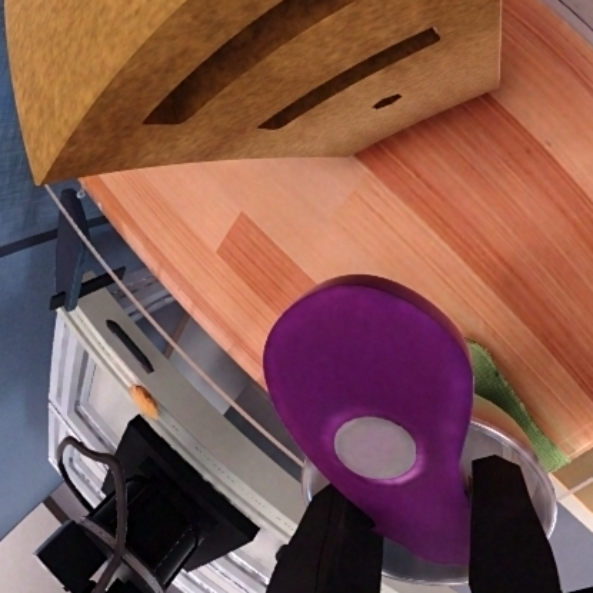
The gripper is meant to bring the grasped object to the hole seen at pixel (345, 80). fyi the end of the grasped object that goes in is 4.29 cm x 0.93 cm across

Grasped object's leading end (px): (318, 285)
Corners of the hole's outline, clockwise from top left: (254, 128), (434, 25), (441, 40), (277, 130)
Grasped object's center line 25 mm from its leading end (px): (373, 393)
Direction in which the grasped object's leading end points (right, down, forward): [-0.40, -0.87, -0.30]
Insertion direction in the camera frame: [-0.42, -0.87, -0.25]
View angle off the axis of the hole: 70.0°
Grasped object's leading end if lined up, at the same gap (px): (418, 233)
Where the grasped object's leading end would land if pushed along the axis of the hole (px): (236, 113)

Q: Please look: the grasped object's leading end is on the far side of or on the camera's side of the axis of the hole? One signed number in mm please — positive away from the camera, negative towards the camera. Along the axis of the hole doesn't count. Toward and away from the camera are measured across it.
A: -9.8

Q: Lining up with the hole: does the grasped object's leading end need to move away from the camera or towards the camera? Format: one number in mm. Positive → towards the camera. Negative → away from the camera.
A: -9.8

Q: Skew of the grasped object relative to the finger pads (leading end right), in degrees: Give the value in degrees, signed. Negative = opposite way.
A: -0.9

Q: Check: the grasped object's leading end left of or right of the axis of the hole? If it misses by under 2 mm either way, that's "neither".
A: Left

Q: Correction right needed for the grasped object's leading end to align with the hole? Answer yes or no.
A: Yes

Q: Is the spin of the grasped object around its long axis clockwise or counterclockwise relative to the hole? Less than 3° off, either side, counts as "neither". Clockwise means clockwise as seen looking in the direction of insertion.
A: Clockwise

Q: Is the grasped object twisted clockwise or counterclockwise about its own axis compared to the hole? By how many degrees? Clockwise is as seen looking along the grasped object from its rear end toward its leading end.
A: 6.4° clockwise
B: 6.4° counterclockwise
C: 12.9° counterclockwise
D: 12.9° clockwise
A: A

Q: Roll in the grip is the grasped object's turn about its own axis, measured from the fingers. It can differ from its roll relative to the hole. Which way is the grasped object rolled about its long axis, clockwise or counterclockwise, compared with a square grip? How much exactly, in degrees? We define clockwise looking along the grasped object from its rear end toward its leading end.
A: 2.5° clockwise

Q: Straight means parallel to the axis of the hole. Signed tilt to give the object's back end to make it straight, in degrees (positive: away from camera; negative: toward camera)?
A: -2.5°

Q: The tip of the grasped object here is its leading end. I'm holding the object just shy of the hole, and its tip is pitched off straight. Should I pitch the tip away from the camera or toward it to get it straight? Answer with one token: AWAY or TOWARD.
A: AWAY

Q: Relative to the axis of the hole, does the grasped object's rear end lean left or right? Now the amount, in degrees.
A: 0.8° left
